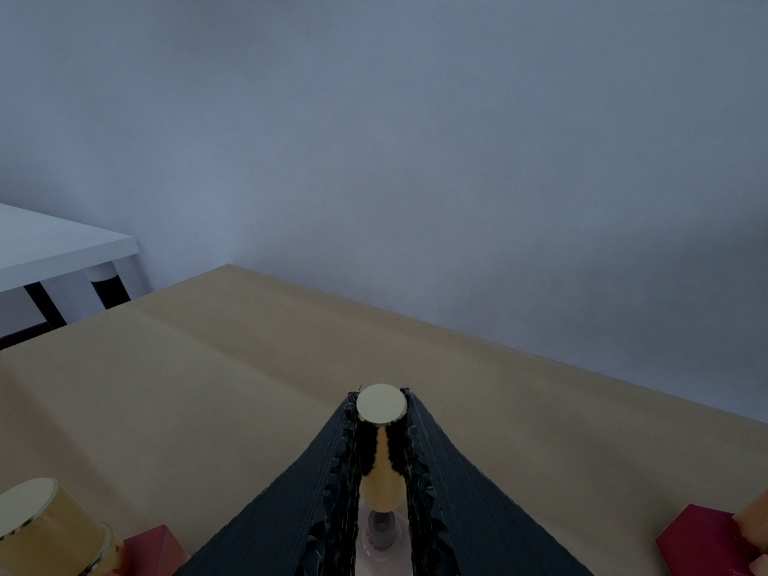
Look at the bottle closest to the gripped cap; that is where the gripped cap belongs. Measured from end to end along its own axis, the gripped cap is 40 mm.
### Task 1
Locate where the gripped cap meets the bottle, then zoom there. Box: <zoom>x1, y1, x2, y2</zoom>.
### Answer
<zoom>290, 340, 500, 550</zoom>
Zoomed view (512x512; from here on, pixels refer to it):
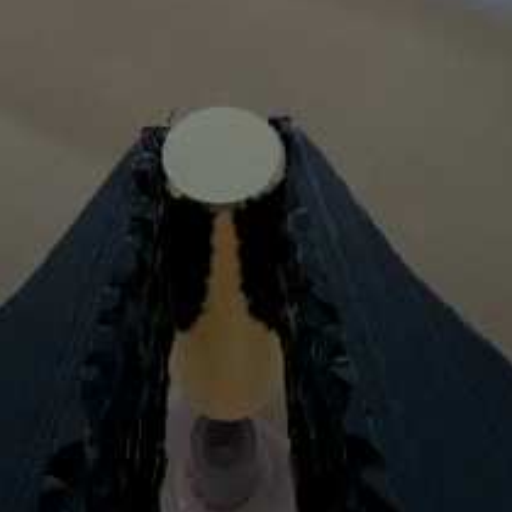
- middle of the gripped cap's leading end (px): [228, 352]
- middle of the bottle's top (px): [223, 441]
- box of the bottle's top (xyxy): [188, 401, 258, 485]
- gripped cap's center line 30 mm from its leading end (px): [223, 208]
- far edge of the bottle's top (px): [223, 401]
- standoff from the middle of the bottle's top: 18.2 mm
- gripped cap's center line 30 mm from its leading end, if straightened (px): [227, 209]
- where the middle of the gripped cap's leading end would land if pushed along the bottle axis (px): [229, 420]
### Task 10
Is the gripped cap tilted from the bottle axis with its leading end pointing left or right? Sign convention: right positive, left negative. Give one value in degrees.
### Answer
1
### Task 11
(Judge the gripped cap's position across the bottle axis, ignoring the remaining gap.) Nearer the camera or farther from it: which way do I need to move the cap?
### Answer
Nearer the camera.
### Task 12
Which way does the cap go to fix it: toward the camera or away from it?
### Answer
Toward the camera, 2.7 mm.
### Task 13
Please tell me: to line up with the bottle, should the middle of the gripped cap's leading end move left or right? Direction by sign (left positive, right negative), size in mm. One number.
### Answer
0.9
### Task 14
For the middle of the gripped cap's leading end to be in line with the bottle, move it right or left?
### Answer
left
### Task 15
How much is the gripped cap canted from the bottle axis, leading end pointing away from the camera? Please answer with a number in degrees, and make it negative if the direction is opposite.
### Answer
0
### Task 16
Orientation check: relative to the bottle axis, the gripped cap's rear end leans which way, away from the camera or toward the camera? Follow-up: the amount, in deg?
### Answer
0°
